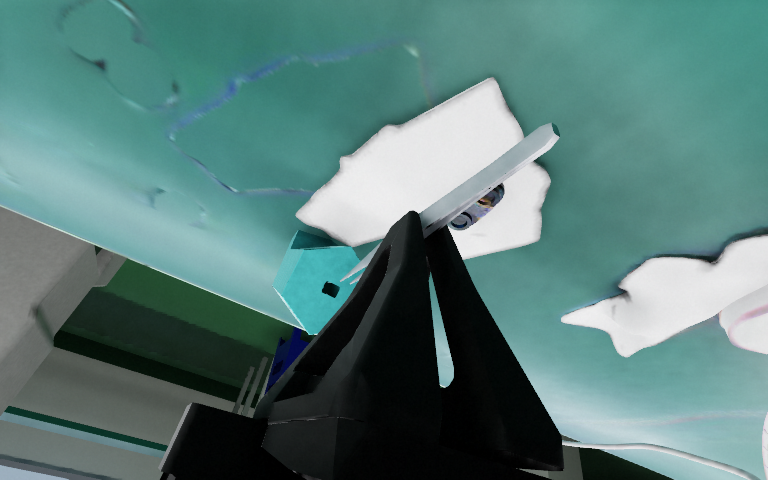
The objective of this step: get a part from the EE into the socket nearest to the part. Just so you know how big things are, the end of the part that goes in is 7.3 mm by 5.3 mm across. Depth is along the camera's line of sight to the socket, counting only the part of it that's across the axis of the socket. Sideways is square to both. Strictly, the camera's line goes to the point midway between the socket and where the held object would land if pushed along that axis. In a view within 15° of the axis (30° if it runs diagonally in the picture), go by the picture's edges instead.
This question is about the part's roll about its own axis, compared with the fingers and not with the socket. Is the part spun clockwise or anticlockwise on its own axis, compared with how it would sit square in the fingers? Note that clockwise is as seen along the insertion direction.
anticlockwise
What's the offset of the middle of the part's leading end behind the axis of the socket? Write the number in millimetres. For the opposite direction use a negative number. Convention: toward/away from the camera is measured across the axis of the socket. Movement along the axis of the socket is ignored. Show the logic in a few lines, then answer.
Leading end at (345, 282), socket at (330, 289)
Gap along the axis ≈ 2.9 mm
Pushed straight in, it lands at (343, 281)
Its miss has a component of 9.1 px away from the viewer
Scale that way ≈ 1.99 px/mm
Offset = 9.1 / 1.99 = 4.6 mm
=> +4.6
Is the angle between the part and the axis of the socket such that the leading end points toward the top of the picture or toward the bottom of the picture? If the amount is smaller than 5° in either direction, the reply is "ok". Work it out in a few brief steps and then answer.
Leading end at (345, 282)
50 mm back along its center line: (404, 239)
If it were straight, that would be at (384, 295)
The difference has a component of 60.3 px toward the top of the picture
At about 2.73 px/mm, that's 60.3 / 2.73 = 22.1 mm
Its back end leans asin(22.1 / 50) = 26° that way, so its leading end points toward the bottom of the picture
=> down
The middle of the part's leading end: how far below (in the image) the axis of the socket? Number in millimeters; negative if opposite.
-5.6
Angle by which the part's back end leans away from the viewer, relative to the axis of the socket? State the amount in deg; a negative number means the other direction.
+3
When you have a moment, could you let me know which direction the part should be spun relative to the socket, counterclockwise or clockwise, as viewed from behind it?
Clockwise
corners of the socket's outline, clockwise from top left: (326, 280), (340, 287), (335, 298), (320, 291)
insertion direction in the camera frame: [-0.38, 0.02, 0.93]
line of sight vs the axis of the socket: 15°
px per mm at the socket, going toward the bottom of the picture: 2.1
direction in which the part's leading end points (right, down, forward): [-0.53, 0.41, 0.74]
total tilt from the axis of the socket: 26°
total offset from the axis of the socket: 7.2 mm
